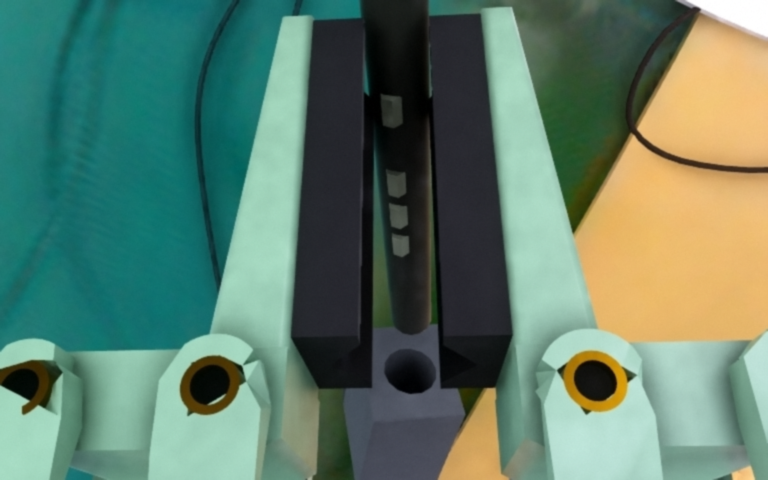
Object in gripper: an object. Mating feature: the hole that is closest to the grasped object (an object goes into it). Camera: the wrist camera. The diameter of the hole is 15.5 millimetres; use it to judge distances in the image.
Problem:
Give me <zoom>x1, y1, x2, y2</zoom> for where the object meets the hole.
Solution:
<zoom>270, 190, 500, 420</zoom>
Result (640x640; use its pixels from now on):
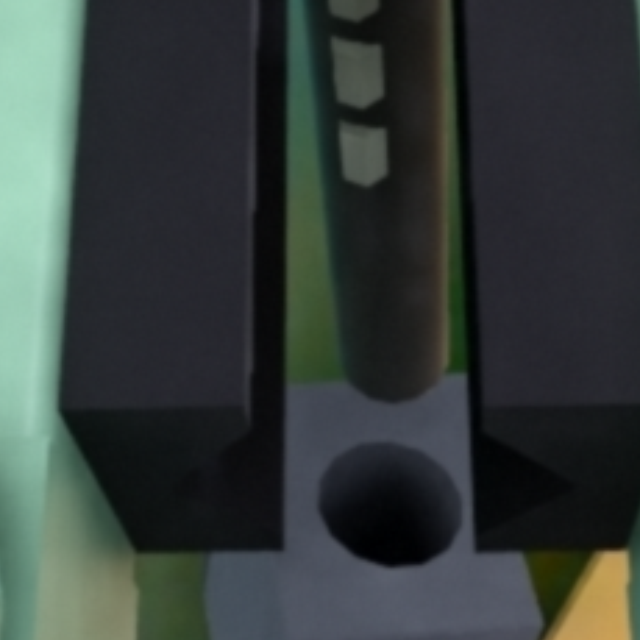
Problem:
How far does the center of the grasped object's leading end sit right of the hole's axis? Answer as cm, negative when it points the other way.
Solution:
-0.3
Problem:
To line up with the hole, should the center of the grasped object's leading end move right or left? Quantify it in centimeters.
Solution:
right, 0.3 cm
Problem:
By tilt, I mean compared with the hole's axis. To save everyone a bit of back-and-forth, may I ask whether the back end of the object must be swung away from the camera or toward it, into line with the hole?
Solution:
Away
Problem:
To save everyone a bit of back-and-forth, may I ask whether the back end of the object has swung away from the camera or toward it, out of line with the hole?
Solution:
Toward
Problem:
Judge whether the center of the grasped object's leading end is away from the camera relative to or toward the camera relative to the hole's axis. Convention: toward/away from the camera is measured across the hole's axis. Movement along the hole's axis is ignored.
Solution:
toward
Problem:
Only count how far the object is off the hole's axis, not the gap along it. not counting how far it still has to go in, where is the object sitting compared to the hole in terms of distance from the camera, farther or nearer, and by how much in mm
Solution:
nearer, 1 mm
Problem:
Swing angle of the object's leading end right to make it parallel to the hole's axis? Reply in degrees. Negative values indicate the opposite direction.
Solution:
-9
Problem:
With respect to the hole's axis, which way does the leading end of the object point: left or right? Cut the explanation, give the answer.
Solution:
right
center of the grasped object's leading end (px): (394, 361)
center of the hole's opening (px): (390, 502)
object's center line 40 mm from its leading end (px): (379, 94)
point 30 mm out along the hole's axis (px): (442, 319)
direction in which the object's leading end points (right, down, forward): [0.06, 0.62, 0.79]
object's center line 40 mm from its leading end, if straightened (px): (476, 49)
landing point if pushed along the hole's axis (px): (357, 500)
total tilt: 13°
